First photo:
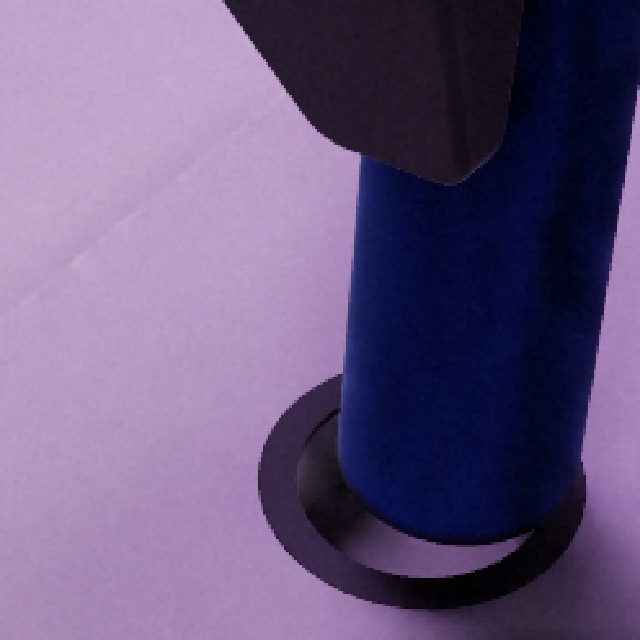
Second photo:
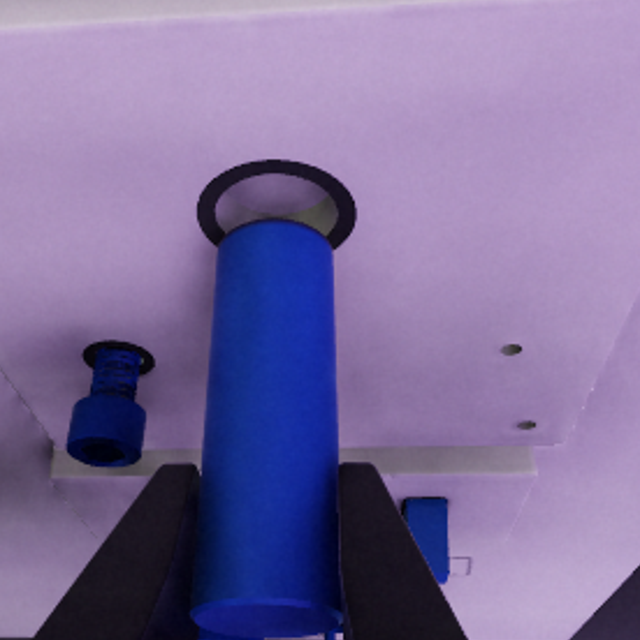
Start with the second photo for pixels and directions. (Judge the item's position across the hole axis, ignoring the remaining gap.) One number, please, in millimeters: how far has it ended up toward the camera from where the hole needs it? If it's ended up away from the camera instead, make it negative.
-2.8 mm
